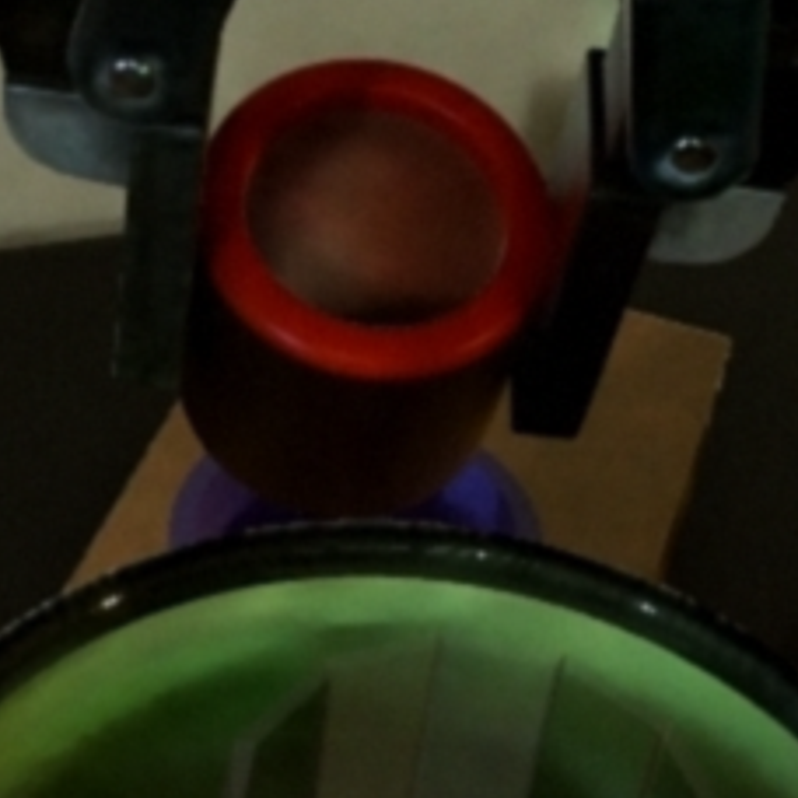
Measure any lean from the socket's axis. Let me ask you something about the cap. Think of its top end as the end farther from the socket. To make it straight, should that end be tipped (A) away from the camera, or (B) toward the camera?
A
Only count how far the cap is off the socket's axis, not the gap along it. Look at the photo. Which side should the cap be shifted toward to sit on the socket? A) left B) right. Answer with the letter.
B
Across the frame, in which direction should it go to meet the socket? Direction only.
right
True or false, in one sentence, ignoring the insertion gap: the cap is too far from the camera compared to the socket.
False, it is not too far from the camera.
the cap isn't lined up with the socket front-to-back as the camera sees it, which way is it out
forward, toward the camera
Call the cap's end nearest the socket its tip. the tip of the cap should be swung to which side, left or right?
right
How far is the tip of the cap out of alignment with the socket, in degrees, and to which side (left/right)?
5 degrees, left
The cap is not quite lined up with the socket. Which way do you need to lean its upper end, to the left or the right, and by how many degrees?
To the left, 5°
